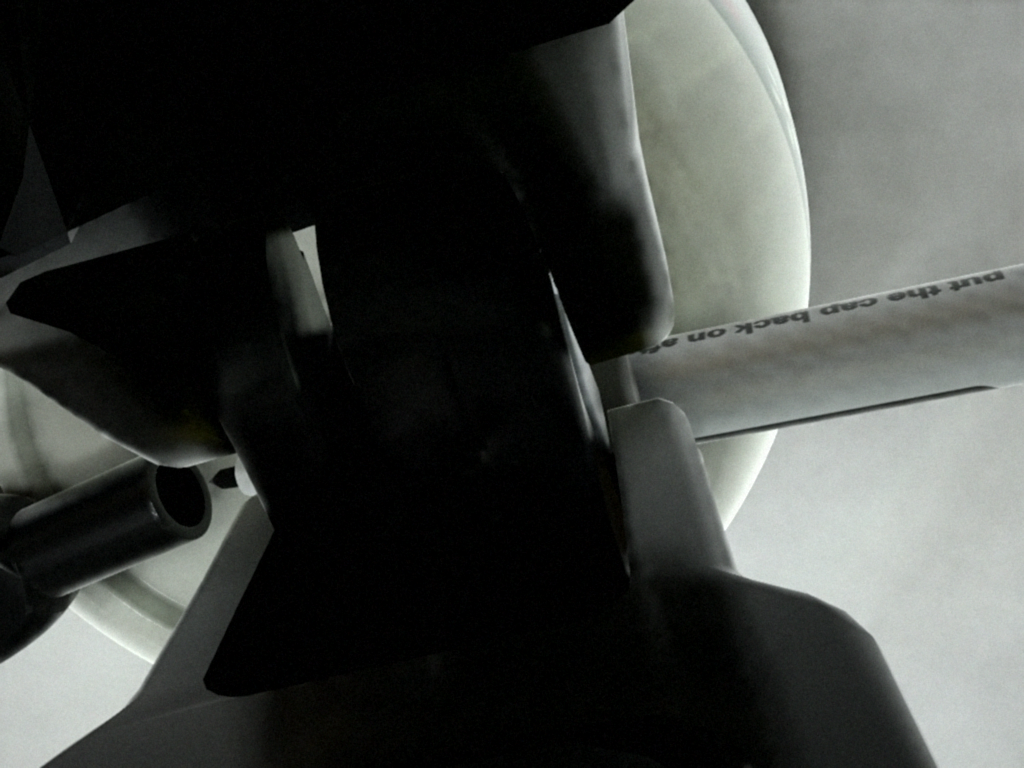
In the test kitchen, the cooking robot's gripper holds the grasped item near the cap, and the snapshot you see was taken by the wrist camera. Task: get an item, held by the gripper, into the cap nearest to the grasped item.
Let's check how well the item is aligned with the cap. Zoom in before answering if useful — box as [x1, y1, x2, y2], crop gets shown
[90, 380, 280, 570]
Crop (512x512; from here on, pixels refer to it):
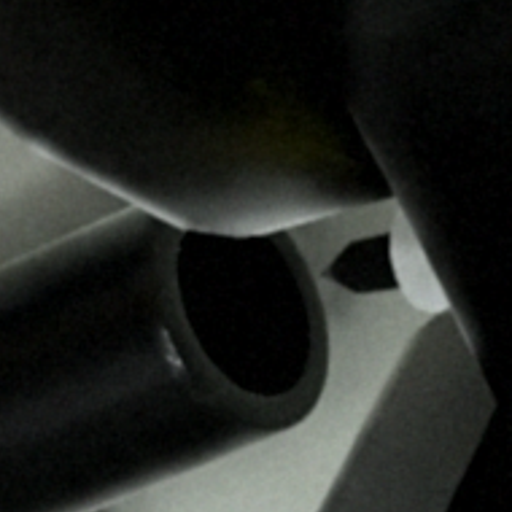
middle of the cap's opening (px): x=245, y=302
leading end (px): x=319, y=275
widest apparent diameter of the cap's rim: 197 px
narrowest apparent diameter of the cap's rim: 115 px
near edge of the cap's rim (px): x=190, y=326
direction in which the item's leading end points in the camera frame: [-0.95, 0.19, 0.24]
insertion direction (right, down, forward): [-0.88, 0.37, 0.31]
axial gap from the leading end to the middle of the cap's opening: 5 mm
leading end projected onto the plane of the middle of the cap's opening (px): x=219, y=318

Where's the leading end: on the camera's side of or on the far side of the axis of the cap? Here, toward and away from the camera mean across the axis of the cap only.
camera's side

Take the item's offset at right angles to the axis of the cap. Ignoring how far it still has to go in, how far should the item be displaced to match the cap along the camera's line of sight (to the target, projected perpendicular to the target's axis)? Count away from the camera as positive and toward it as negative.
+2 mm

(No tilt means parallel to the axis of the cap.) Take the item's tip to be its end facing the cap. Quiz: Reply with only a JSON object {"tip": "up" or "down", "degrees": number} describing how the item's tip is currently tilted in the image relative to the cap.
{"tip": "up", "degrees": 11.3}

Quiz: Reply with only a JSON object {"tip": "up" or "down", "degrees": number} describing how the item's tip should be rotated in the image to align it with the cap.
{"tip": "down", "degrees": 11.3}

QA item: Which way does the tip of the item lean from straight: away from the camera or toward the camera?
The tip leans 3.9° toward the camera.

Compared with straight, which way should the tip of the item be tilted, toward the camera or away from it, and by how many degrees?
Away from the camera, 3.9°
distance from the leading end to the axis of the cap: 2 mm
